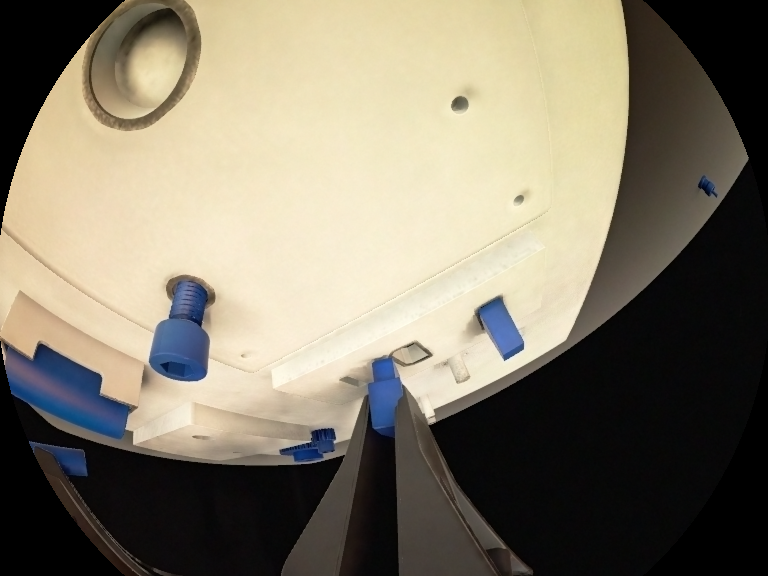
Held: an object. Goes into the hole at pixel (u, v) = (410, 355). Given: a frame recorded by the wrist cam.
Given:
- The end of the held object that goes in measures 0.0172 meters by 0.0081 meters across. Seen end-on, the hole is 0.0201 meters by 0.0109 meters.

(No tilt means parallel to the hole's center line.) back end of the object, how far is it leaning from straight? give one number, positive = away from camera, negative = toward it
-6°
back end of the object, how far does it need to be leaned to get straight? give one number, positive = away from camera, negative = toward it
+6°
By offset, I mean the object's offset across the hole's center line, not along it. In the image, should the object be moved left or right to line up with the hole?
Right
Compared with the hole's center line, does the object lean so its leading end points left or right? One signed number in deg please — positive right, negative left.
7
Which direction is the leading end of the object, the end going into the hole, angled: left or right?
right
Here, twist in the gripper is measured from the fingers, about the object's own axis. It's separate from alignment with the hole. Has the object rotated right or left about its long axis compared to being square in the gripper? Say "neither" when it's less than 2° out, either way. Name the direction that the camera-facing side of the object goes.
Right
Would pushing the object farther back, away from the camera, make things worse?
No
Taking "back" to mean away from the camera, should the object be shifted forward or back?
back
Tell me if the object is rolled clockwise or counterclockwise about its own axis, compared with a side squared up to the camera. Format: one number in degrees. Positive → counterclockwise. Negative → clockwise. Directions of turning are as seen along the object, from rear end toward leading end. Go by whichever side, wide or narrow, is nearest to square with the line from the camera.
9
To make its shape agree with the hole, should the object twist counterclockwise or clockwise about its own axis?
Counterclockwise
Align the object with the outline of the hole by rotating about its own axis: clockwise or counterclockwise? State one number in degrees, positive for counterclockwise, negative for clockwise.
16
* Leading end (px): [386, 368]
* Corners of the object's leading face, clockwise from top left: [370, 361], [392, 357], [399, 375], [381, 379]
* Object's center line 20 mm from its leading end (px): [393, 416]
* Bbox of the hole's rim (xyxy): [391, 343, 429, 364]
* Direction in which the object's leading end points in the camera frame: [-0.13, -0.72, 0.69]
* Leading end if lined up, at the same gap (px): [413, 362]
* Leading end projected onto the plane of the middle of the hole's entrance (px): [384, 362]
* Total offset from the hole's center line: 11.2 mm
